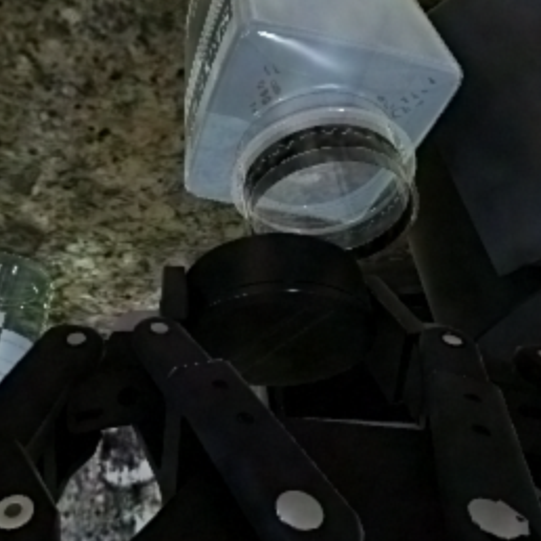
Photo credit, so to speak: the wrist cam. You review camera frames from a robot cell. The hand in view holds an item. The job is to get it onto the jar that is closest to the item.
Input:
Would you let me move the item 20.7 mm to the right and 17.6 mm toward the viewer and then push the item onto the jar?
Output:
Yes. It's already straight, so go ahead.
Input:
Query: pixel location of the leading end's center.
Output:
[270, 288]
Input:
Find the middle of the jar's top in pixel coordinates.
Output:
[330, 220]
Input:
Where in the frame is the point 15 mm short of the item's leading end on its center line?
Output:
[275, 332]
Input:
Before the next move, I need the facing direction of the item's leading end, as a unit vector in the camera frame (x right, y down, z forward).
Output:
[0.03, -0.71, 0.70]
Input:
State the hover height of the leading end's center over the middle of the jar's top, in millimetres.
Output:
8.7 mm
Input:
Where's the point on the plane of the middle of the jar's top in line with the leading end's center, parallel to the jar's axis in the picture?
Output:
[267, 265]
